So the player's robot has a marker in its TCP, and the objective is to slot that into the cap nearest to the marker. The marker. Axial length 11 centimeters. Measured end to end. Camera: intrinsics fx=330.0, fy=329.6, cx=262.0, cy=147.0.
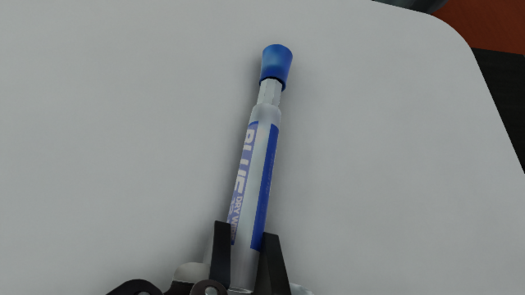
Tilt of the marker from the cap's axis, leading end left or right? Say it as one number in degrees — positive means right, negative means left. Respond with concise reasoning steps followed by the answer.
Leading end at [271, 85]
50 mm back along its center line: [257, 161]
If it were straight, that would be at [258, 161]
The difference has a component of 0.8 px left
At about 1.98 px/mm, that's 0.8 / 1.98 = 0.4 mm
Its back end leans asin(0.4 / 50) = 0° that way
Answer: 0

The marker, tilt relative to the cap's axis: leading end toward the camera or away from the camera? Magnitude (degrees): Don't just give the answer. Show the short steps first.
If it were straight, the marker would be seen about 50° from end-on
It's seen about 50° from end-on
Its back end leans 50 - 50 = 0°
Answer: 0 degrees

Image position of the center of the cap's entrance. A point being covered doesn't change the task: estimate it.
[272, 84]

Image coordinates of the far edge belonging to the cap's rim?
[271, 92]

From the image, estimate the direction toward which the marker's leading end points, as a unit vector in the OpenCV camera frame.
[0.16, -0.86, 0.49]

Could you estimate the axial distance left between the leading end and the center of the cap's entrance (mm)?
0.7

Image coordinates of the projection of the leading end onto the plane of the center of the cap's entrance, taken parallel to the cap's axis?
[271, 85]
